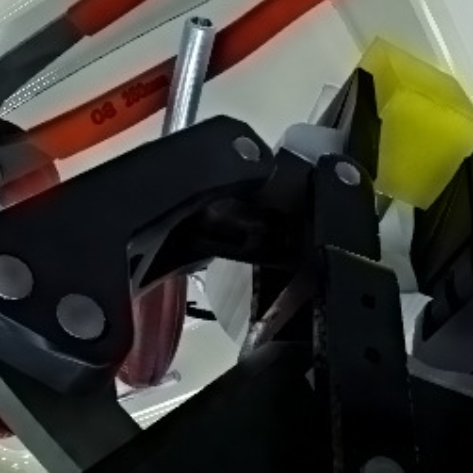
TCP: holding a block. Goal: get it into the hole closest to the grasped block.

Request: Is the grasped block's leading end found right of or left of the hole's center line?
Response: Left

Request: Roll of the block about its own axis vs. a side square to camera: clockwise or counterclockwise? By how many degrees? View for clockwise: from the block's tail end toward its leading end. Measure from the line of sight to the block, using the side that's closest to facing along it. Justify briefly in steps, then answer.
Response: Across its leading end, its midline runs from [329, 144] to [414, 181]
Square to the camera, that would run from [331, 133] to [415, 193]
So it's rolled about 29° counterclockwise
Final answer: Counterclockwise, 29 deg

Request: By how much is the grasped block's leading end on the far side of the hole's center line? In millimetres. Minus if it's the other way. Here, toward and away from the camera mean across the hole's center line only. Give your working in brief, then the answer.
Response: Leading end at [373, 163], hole at [355, 211]
Gap along the axis ≈ 18.1 mm
Pushed straight in, it lands at [342, 220]
Its miss has a component of 14.4 px toward the camera
Scale that way ≈ 1.96 px/mm
Offset = 14.4 / 1.96 = 7.3 mm
Final answer: -7.3

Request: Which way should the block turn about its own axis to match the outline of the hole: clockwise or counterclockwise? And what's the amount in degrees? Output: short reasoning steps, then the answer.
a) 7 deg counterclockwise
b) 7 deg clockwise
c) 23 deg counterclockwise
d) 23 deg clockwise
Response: Across its leading end, its midline runs from [329, 144] to [414, 181]
Matched to the hole, that would run from [328, 140] to [415, 184]
So it's rolled about 7° counterclockwise
Final answer: b

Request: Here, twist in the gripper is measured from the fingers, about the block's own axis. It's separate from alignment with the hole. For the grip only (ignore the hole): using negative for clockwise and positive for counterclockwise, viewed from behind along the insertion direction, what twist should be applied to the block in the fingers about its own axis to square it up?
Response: -11°

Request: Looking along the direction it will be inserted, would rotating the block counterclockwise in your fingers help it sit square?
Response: No
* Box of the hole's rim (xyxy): [309, 167, 407, 257]
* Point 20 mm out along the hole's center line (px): [389, 150]
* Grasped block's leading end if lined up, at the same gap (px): [386, 156]
